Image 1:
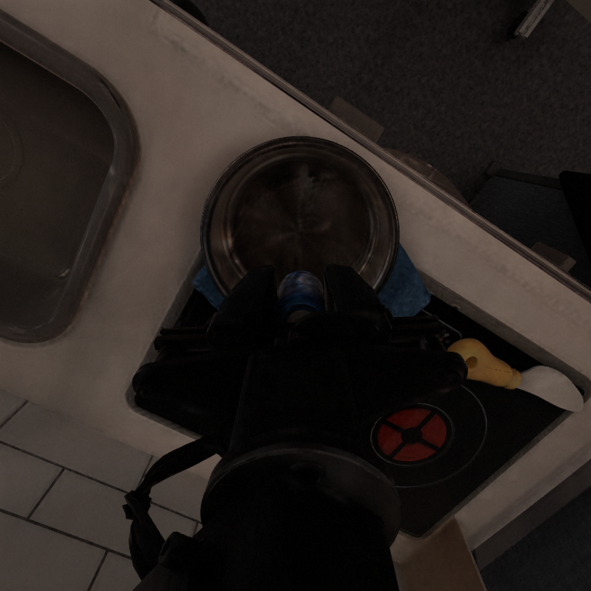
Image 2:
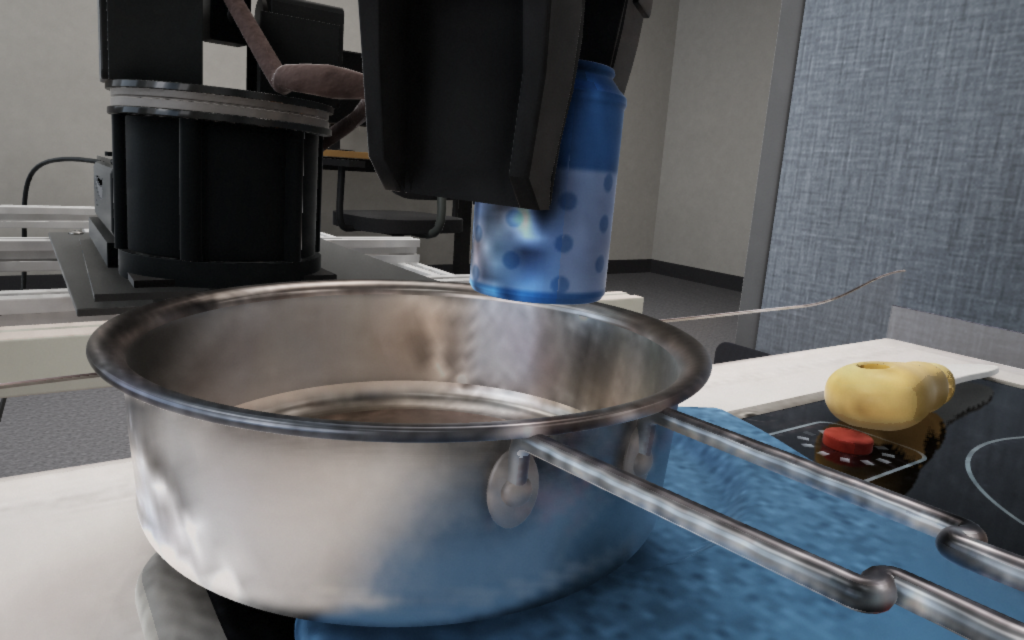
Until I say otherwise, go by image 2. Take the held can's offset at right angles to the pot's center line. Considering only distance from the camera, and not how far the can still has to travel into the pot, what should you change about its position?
Move it farther from the camera

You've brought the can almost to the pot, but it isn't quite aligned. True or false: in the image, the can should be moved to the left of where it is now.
True

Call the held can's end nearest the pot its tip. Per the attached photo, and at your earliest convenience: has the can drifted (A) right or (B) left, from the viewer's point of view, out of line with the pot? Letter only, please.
A
